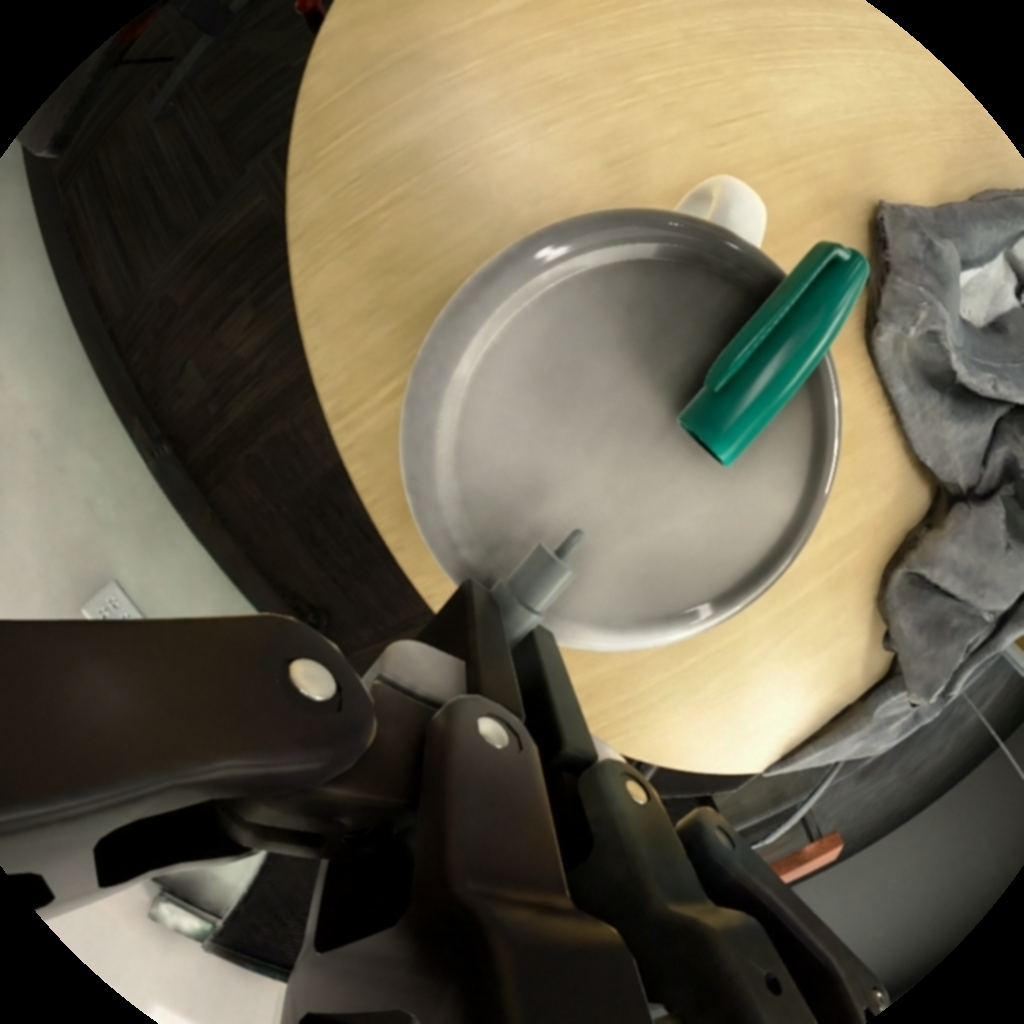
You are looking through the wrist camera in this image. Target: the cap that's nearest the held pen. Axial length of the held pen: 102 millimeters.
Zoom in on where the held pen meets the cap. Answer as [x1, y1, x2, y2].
[460, 260, 830, 630]
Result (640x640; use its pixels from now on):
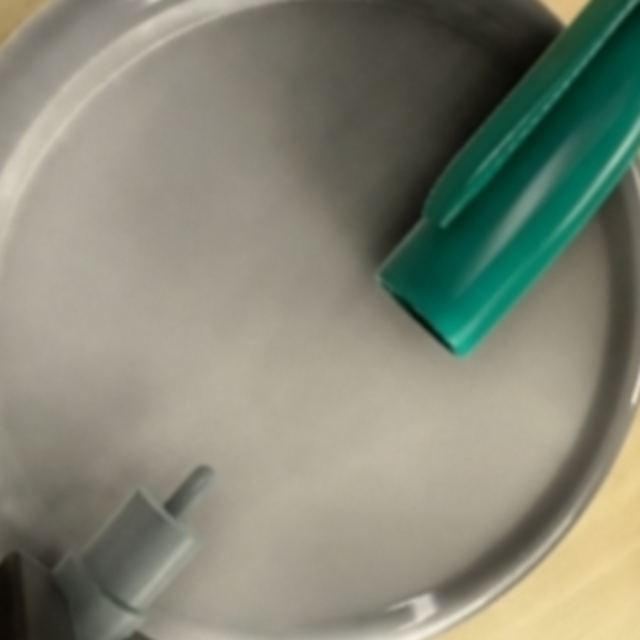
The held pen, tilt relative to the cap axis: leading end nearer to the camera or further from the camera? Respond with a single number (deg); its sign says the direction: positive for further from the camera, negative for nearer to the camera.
10
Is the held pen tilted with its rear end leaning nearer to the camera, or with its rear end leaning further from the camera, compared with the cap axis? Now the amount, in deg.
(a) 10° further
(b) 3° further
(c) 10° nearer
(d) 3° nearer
c
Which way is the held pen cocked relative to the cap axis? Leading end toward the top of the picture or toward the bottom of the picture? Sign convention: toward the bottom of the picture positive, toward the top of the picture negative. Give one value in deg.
-4
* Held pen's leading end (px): [212, 467]
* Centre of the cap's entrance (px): [418, 317]
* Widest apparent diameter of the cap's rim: 107 px
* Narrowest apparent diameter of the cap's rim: 8 px
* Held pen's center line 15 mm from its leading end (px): [122, 570]
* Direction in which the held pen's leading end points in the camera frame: [0.63, -0.76, -0.15]
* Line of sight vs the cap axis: 85°
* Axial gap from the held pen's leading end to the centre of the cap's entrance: 26 mm
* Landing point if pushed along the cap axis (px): [384, 284]
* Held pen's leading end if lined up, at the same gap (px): [244, 498]
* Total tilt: 11°
